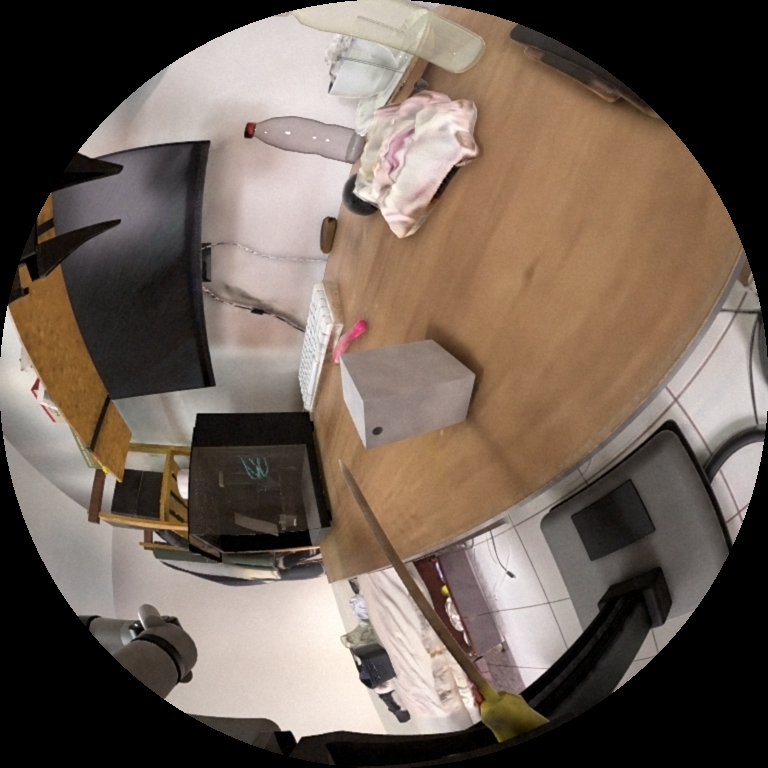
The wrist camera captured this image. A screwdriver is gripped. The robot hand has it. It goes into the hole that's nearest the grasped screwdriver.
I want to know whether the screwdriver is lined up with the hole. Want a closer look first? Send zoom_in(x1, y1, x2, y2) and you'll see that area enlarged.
zoom_in(270, 400, 400, 530)
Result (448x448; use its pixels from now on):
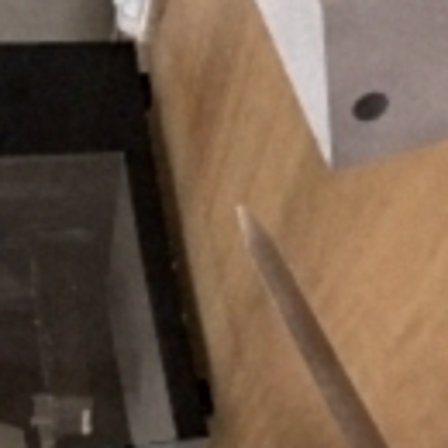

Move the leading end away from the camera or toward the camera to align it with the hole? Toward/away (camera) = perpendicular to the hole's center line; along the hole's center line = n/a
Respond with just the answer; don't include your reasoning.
toward

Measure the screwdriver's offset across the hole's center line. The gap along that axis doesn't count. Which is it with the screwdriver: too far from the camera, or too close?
Too far from the camera, 7 mm.

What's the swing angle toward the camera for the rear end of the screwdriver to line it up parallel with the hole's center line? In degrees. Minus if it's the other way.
+6

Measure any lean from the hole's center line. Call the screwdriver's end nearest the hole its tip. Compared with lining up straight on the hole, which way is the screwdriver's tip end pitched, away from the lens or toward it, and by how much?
Toward the lens, 6°

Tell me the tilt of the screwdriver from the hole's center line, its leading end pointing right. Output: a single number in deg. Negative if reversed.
-6

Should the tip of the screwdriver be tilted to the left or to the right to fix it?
The tip should be tilted to the right.
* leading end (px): x=242, y=207
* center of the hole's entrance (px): x=370, y=106
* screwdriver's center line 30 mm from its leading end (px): x=334, y=383
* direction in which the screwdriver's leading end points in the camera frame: [-0.47, -0.55, 0.69]
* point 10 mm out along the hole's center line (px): x=396, y=156
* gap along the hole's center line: 2 mm
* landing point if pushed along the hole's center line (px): x=238, y=196
